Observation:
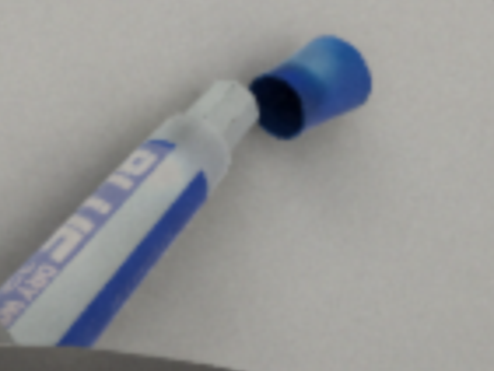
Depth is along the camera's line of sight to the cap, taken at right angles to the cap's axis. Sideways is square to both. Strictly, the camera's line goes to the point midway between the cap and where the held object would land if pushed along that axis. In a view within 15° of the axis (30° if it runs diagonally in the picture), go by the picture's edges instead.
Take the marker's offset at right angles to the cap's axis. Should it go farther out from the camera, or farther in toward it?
Farther in toward the camera, 4.0 mm.
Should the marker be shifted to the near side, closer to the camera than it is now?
Yes
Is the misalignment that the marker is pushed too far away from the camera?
Yes
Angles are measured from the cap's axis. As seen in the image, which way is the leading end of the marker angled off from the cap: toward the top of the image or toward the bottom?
top
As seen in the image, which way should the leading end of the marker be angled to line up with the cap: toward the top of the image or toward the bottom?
bottom
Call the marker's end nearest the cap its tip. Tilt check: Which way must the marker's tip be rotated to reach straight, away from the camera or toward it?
The tip must be rotated 9° toward the camera.
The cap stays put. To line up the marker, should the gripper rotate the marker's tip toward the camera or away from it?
Rotate the tip 9° toward the camera.
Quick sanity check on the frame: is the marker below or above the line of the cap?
Above
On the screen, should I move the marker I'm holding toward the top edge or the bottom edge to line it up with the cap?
bottom
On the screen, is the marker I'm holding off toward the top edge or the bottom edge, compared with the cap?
top
